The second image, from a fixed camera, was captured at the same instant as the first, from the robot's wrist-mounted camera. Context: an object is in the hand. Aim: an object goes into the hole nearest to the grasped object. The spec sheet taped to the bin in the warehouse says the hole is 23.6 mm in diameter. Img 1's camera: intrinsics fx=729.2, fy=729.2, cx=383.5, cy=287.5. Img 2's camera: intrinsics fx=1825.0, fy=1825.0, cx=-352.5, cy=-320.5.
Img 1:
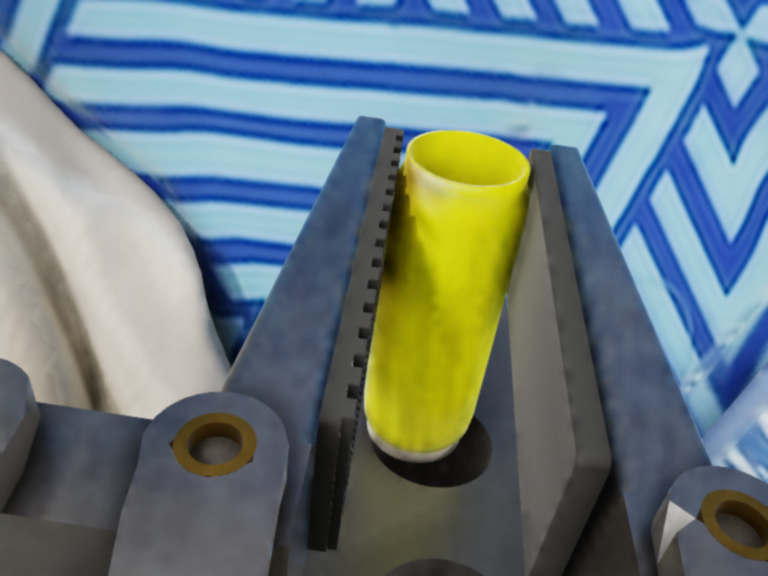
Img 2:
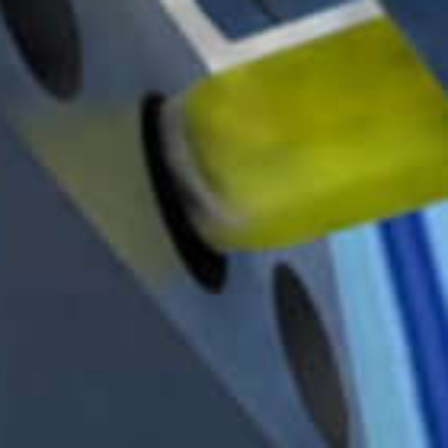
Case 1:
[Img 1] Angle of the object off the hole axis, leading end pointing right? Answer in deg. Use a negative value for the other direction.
0

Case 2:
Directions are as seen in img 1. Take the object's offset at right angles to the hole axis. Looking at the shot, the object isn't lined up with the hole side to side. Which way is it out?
Left

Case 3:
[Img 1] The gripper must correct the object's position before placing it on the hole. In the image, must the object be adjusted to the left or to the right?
To the right

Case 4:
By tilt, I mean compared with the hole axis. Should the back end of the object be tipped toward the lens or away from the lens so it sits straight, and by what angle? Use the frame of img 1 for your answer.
Away from the lens, 4°

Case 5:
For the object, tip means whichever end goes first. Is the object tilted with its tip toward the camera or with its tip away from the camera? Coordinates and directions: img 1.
It's tilted 4° with its tip away from the camera.

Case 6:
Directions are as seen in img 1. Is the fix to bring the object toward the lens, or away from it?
Toward the lens, 2 mm.

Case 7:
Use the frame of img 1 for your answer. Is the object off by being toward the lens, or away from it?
Away from the lens, 2 mm.
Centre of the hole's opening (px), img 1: (431, 439)
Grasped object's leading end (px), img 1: (413, 425)
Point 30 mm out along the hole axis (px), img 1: (460, 311)
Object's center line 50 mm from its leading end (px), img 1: (459, 200)
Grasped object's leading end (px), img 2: (196, 175)
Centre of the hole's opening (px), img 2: (184, 190)
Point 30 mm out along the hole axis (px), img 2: (444, 123)
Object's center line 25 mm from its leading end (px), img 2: (402, 110)
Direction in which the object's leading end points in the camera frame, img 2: [-0.78, 0.42, 0.46]
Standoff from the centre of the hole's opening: 1 mm
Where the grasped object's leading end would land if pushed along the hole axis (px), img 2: (189, 177)
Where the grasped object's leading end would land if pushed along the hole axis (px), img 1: (413, 428)
